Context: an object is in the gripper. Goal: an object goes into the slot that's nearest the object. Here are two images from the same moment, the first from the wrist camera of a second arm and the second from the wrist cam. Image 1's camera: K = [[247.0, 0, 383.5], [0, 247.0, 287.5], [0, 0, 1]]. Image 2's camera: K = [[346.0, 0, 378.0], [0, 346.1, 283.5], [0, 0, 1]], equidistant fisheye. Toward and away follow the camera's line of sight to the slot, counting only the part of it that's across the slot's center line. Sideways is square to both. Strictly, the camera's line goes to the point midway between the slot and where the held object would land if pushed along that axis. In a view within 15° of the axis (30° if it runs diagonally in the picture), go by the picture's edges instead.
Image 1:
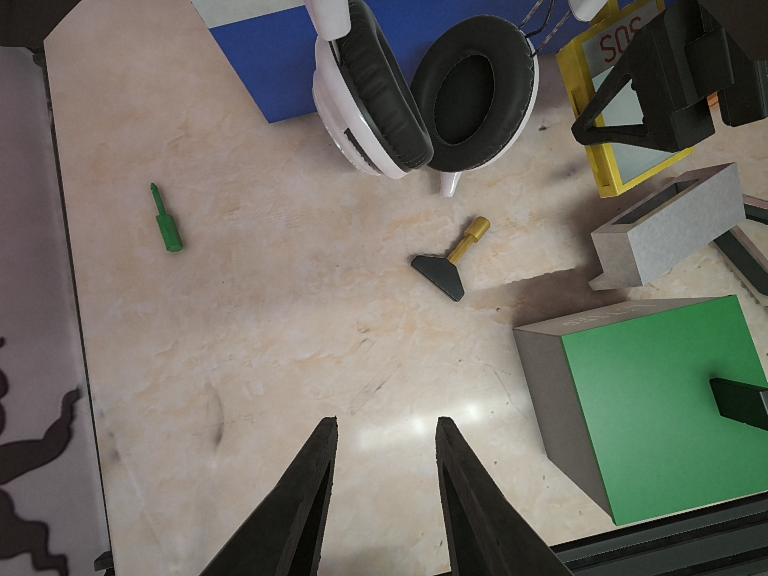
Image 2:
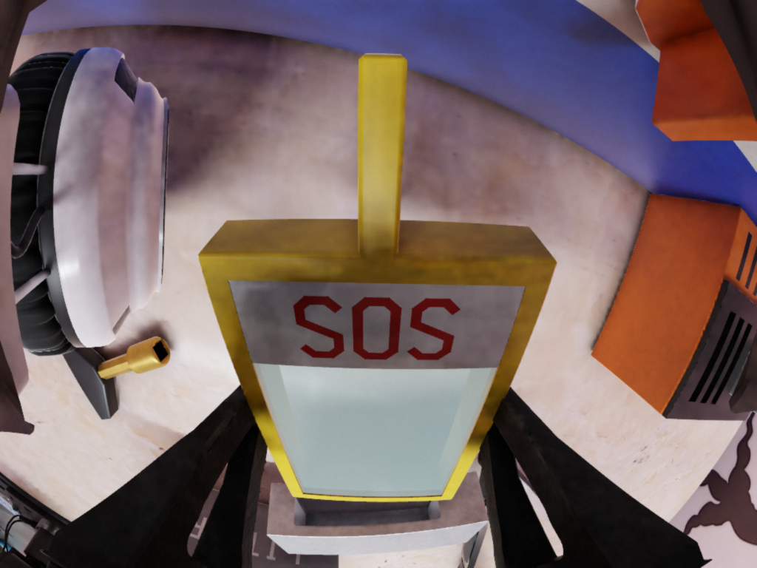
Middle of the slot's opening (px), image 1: [654, 202]
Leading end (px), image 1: [645, 175]
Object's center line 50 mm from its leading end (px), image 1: [630, 116]
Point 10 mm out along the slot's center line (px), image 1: [651, 191]
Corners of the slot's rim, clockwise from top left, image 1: [609, 224], [675, 182], [702, 177], [632, 223]
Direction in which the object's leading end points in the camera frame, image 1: [0.50, 0.83, 0.24]
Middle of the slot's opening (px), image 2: [366, 509]
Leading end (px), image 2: [372, 486]
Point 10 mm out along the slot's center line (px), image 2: [366, 503]
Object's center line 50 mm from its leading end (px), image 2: [373, 430]
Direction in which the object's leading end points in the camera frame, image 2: [-0.02, 0.82, 0.57]
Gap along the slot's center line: 23.3 mm
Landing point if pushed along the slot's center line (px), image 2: [372, 502]
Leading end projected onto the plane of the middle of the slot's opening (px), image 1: [652, 200]

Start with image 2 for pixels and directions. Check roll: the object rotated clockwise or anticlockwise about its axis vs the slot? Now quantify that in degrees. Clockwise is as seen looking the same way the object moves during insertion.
Clockwise, 4 deg

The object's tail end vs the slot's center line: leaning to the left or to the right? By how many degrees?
Right, 1 deg

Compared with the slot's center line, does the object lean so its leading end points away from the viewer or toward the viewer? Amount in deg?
Toward, 1 deg

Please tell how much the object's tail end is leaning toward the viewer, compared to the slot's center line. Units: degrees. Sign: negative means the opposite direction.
-1

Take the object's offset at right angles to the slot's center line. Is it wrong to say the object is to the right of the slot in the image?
No

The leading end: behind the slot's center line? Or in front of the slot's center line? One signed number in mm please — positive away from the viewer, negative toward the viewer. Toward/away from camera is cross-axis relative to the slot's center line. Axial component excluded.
3.8

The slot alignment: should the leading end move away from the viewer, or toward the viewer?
Toward

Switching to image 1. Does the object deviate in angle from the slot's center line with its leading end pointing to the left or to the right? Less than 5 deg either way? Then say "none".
none

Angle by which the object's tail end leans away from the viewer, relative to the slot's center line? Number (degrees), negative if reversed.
1

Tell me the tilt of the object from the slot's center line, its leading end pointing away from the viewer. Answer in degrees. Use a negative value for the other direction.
-1

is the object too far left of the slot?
yes

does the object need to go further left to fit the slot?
no
